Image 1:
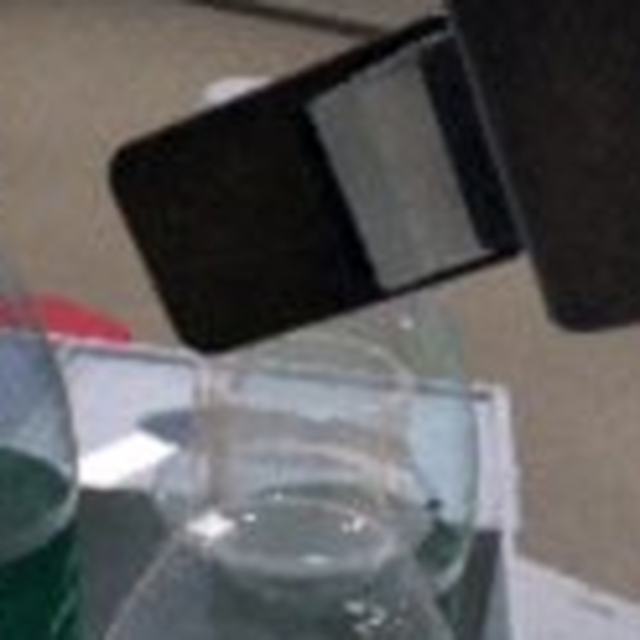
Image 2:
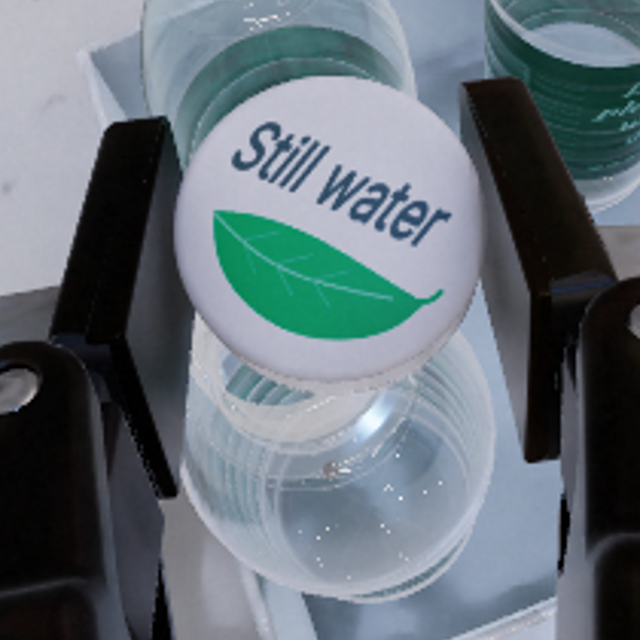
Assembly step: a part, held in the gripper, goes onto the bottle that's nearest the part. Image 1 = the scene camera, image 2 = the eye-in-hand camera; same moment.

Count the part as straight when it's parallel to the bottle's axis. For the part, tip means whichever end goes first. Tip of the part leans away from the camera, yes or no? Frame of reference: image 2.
Yes
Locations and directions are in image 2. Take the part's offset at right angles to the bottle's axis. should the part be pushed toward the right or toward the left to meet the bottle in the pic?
toward the left
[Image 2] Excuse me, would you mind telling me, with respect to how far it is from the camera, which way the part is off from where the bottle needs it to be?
Too far from the camera
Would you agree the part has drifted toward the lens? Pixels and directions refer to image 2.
No
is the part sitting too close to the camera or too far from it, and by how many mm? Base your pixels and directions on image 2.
too far from the camera, 1.2 mm
